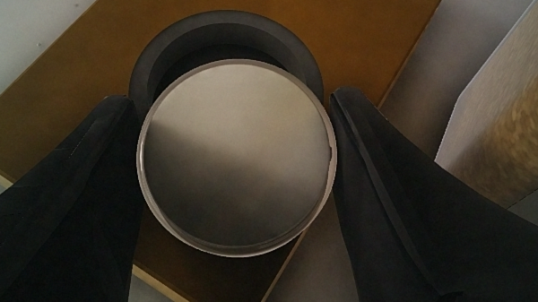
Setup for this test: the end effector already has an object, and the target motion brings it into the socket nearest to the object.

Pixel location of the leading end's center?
[240, 165]
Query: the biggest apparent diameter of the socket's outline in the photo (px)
160
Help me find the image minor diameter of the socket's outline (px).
139
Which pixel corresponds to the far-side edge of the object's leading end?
[239, 81]
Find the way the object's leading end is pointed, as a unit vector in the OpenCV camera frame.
[-0.06, 0.27, 0.96]
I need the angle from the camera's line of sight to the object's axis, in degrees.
10
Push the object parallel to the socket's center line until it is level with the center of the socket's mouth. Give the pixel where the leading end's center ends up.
[239, 176]
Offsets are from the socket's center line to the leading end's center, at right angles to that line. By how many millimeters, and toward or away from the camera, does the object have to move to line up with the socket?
23.4 mm away from the camera.
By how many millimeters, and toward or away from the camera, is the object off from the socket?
23.4 mm toward the camera.
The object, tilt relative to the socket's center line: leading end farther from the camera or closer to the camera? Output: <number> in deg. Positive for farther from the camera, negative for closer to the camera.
11
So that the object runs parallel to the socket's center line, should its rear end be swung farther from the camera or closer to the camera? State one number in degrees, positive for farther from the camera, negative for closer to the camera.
11
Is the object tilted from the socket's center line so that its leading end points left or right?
Right
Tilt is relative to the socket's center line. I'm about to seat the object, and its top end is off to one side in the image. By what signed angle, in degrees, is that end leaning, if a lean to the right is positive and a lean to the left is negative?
-2°
